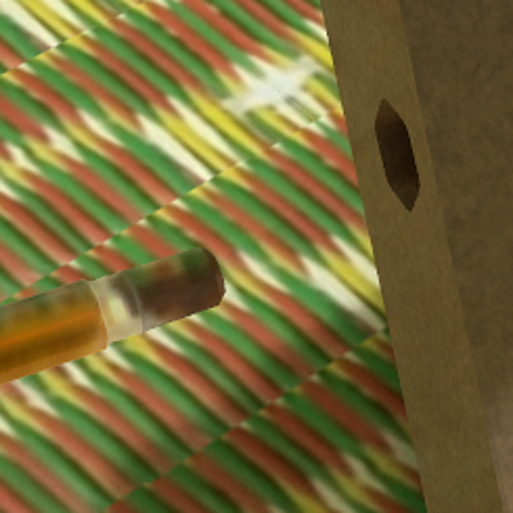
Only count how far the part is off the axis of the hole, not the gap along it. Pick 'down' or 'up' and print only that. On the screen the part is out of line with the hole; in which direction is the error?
down
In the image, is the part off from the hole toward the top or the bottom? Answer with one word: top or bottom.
bottom
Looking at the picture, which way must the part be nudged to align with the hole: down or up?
Up
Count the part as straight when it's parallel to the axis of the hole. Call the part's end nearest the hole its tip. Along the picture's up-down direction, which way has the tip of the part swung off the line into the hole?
Upward
